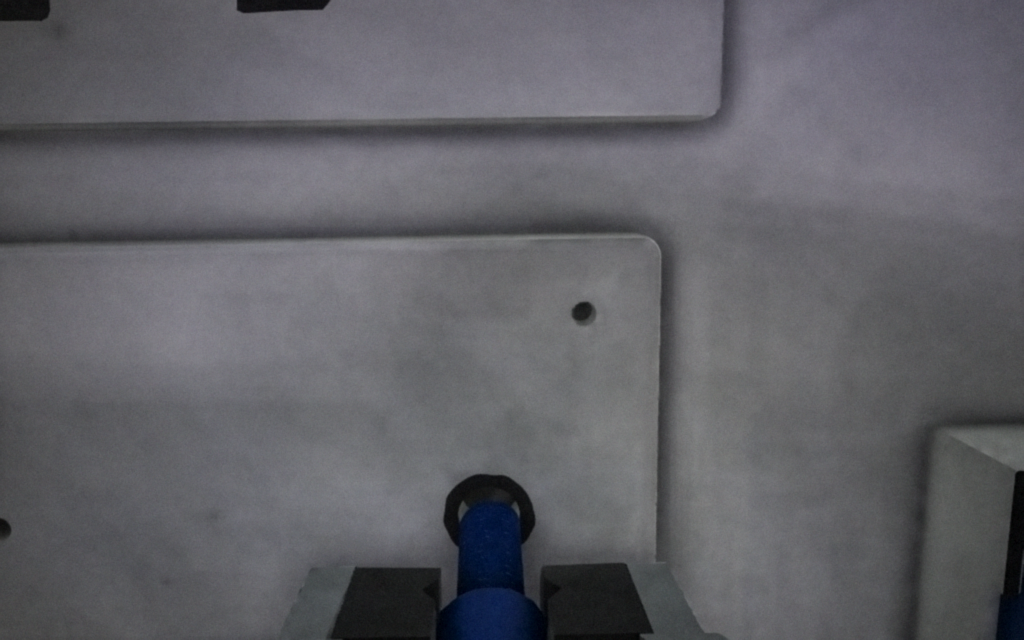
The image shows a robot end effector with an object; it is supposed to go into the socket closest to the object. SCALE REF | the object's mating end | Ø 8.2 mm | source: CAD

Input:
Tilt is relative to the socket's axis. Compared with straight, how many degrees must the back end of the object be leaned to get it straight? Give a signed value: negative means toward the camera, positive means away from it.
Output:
-11°
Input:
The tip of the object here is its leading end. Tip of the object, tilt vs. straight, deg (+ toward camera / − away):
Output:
11°
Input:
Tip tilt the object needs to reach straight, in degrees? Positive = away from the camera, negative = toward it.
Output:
+11°
